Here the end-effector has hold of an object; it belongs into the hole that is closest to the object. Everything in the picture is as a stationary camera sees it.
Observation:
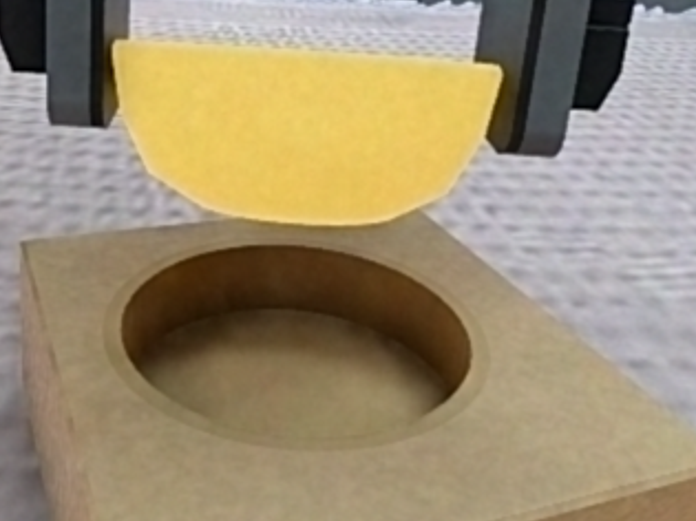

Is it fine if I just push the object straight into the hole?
No. Swing the object's back end 15° closer to the camera, pivoting on its leading end. Shift the object 0.14 cm right and 0.18 cm farther from the camera. Then push it straight in.
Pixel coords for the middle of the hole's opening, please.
(295,323)
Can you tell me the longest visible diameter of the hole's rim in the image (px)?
352
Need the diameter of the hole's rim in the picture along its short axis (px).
191
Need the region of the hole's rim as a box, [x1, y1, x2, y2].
[120, 244, 470, 436]
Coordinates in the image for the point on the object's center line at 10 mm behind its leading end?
(300,129)
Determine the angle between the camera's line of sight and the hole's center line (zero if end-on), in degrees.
59
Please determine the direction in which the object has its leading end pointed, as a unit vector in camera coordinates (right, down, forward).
[-0.07, 1.00, 0.04]
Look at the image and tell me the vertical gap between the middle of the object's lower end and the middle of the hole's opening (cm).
1.83
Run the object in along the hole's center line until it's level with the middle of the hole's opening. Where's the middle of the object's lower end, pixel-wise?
(285,329)
